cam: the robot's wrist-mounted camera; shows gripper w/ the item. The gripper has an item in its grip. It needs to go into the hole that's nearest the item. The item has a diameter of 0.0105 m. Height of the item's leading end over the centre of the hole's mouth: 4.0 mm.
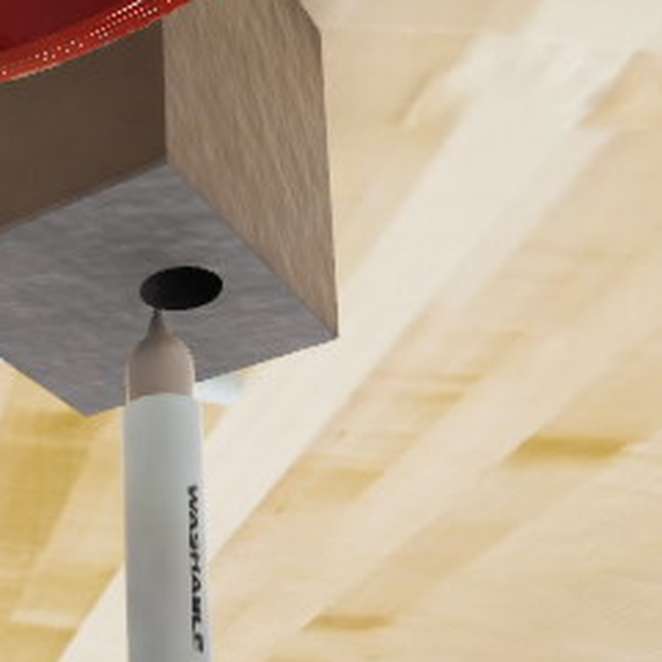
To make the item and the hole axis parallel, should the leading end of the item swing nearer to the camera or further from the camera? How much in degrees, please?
1° further
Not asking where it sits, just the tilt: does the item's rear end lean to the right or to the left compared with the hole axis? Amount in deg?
0°
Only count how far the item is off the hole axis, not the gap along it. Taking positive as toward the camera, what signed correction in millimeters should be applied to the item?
-2 mm
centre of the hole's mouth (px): (180, 289)
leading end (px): (157, 309)
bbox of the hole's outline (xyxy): [139, 266, 222, 310]
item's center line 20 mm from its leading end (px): (162, 449)
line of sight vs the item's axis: 61°
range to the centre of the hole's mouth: 20.1 cm
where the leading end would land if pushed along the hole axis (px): (156, 283)
